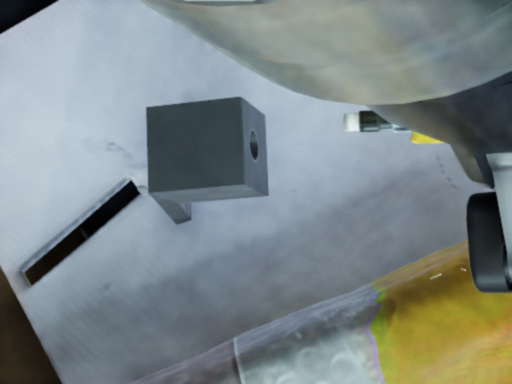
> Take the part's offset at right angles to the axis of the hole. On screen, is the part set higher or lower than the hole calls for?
higher
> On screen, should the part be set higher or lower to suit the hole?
lower
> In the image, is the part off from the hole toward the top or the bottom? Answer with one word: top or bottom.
top
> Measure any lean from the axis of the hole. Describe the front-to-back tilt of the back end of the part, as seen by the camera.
Leaning away from the camera
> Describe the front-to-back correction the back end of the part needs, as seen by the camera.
Leaning toward the camera
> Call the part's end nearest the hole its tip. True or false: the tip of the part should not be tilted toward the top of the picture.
True
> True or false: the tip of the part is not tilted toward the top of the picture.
False
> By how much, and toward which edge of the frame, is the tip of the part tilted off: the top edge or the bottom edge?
4° toward the top edge
